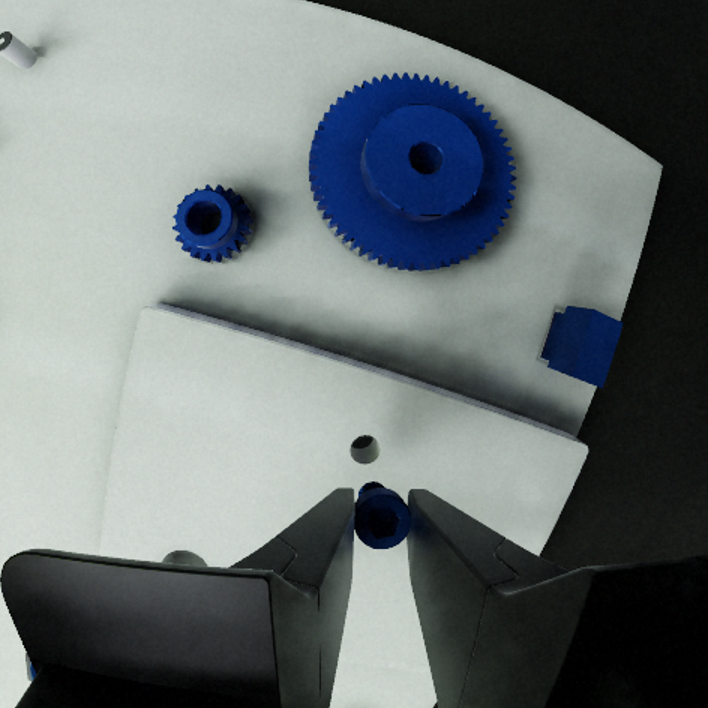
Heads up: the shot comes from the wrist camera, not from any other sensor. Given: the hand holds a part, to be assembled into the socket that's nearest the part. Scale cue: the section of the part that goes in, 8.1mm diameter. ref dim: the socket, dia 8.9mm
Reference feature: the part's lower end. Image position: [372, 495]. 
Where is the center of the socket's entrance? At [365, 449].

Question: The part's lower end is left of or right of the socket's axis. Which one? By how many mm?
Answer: left, 2.5 mm

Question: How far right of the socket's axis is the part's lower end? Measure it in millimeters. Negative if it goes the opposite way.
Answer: -2.5

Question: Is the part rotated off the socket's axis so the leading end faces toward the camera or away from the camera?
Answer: away

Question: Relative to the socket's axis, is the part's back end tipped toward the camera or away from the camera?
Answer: toward

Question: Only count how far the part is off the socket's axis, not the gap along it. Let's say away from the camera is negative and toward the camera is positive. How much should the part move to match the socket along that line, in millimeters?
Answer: +7.3 mm

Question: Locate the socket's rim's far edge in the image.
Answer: [370, 463]

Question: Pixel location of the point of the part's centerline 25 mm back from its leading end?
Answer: [381, 518]

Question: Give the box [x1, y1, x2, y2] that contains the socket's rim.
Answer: [350, 435, 380, 464]

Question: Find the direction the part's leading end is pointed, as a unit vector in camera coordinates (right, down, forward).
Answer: [-0.01, -0.08, 1.00]

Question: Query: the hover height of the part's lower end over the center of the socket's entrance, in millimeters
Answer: 15.8 mm

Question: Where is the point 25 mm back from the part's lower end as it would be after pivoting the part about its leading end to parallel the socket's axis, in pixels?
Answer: [387, 541]

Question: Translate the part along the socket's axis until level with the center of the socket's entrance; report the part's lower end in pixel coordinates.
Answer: [365, 473]

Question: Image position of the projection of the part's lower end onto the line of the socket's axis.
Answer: [373, 469]
